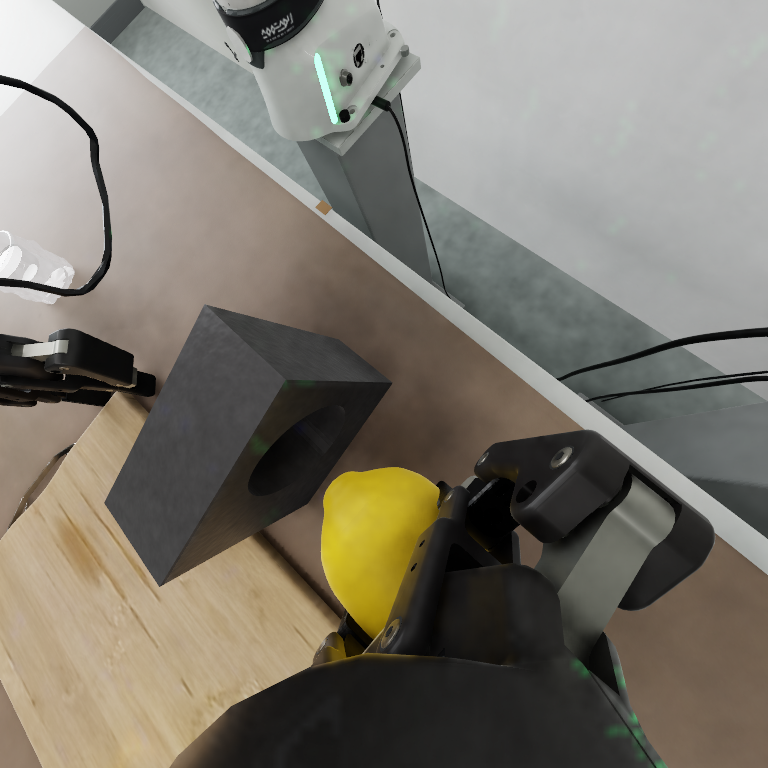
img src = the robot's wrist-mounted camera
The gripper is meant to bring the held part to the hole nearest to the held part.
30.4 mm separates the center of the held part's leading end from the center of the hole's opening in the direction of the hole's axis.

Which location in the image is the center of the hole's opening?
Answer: (302, 451)
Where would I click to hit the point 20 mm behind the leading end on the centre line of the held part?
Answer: (363, 512)
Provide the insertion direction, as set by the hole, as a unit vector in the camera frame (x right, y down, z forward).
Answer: [-0.74, -0.60, 0.31]
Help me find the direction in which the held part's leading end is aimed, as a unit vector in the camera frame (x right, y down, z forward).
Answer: [-0.72, -0.67, 0.15]
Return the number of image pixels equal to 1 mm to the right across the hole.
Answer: 1.9
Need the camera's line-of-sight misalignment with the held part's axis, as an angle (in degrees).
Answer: 87
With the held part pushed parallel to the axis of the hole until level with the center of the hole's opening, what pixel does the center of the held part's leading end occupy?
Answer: (290, 438)
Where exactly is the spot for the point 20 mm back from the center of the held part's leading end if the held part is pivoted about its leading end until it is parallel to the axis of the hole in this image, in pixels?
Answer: (363, 512)
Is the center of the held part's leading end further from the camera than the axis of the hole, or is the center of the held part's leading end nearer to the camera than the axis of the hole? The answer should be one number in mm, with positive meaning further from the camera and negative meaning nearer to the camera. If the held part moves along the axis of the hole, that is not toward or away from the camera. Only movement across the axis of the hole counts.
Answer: -24
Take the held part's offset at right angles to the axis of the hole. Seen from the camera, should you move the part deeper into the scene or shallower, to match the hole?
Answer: Deeper
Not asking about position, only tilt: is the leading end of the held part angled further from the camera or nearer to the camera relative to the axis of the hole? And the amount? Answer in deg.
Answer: 10 degrees nearer
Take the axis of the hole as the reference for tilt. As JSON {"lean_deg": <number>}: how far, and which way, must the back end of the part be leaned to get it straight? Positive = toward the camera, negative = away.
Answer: {"lean_deg": 10}
